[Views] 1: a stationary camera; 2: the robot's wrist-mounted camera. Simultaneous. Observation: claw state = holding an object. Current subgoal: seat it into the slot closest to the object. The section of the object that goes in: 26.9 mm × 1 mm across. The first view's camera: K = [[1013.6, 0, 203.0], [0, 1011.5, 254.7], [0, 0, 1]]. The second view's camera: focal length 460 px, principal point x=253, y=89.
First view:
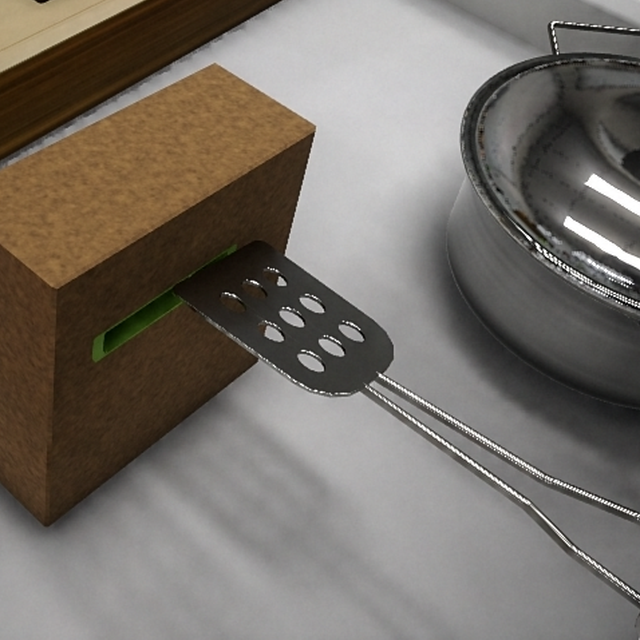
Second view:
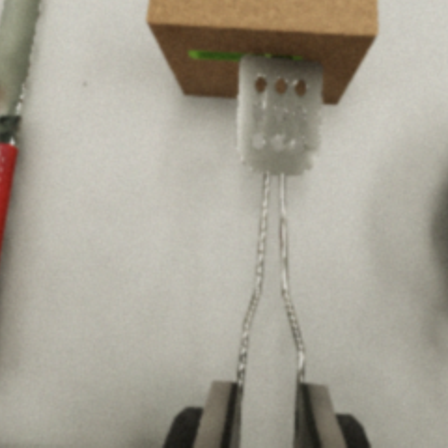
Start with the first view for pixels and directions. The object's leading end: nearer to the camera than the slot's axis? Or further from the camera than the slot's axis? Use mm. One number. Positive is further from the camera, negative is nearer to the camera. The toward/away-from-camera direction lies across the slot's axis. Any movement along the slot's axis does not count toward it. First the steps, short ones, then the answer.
The first view: leading end at x=215, y=262, slot at x=167, y=301
The second view: leading end at x=282, y=57, slot at x=245, y=57
Let g be the gap along the axis, d the offset away from the first view's camera, and s the offset downward in the first view
s ≈ -10.9 mm
In the first view it looks 2.5 mm out along the axis: 0.9 g + 0.43 d + 0.01 s = 2.5
In the second view it looks 11.6 mm across the axis (right is positive): 0.67 d - 0.74 s = 11.6
Solving: g = 0.4 mm, d = 5.3 mm
Answer: 5.3

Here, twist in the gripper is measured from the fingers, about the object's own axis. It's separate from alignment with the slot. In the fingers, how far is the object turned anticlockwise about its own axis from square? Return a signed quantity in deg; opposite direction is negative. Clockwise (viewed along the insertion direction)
-9

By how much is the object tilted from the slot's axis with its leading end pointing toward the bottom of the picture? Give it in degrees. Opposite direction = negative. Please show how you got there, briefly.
Leading end at x=215, y=262
50 mm back along its center line: x=438, y=423
If it were straight, that would be at x=436, y=426
The difference has a component of 3.6 px toward the top of the picture
At about 6.05 px/mm, that's 3.6 / 6.05 = 0.6 mm
Its tail end leans asin(0.6 / 50) = 1° that way, so its leading end points toward the bottom of the picture
Answer: 1

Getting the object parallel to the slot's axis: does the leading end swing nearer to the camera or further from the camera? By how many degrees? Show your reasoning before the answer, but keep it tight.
Leading end at x=215, y=262
50 mm back along its center line: x=438, y=423
If it were straight, that would be at x=436, y=426
The difference has a component of 0.3 px nearer to the camera
At about 1.05 px/mm, that's 0.3 / 1.05 = 0.3 mm
Its tail end leans asin(0.3 / 50) = 0° that way
Answer: 0°

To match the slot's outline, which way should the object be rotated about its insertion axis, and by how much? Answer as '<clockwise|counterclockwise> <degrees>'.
counterclockwise 8

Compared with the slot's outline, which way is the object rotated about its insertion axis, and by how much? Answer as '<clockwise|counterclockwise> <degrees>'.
clockwise 8
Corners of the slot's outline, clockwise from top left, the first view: x=104, y=333, x=228, y=250, x=223, y=272, x=102, y=356
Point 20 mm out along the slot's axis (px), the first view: x=250, y=365
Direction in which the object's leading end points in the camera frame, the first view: [-0.73, -0.53, 0.43]
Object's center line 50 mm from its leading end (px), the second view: x=274, y=220
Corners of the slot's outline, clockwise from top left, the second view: x=195, y=51, x=295, y=56, x=293, y=63, x=197, y=58
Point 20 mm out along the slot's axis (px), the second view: x=240, y=116
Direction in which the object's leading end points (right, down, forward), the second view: [0.06, -0.94, 0.32]
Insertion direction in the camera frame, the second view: [0.07, -0.95, 0.31]
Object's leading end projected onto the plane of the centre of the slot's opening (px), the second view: x=282, y=56
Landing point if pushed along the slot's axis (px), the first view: x=213, y=261
